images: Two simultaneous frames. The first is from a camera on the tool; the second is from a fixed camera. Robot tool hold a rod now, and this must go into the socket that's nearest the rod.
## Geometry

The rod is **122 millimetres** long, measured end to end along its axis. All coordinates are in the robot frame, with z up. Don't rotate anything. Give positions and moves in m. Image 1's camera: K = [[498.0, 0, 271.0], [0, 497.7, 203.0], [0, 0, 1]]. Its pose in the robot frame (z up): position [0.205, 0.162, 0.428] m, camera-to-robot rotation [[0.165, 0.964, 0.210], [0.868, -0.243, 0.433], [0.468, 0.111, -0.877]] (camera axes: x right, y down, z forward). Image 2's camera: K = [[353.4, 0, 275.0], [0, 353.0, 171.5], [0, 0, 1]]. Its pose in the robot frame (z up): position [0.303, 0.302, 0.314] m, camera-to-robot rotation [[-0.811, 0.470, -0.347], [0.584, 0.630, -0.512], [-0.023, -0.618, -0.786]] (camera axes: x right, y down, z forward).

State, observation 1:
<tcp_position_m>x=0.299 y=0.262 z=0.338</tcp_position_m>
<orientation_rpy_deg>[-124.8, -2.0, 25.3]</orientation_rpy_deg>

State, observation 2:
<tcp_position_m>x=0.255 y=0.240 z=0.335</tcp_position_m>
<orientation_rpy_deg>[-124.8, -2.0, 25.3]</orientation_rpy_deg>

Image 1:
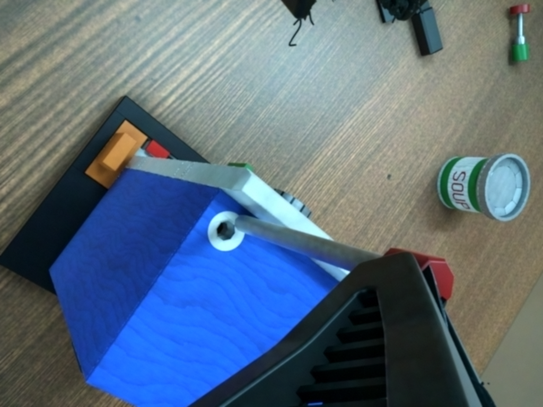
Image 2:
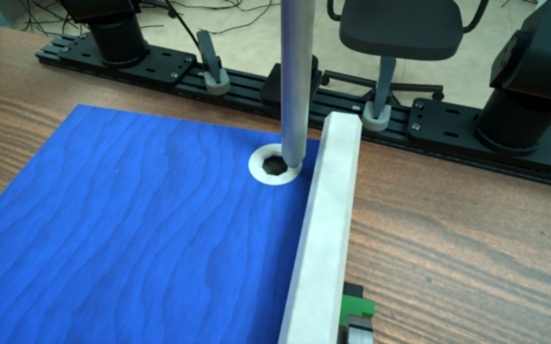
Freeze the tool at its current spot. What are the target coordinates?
x=0.255 y=0.240 z=0.335

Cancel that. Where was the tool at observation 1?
x=0.299 y=0.262 z=0.338

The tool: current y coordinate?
0.240
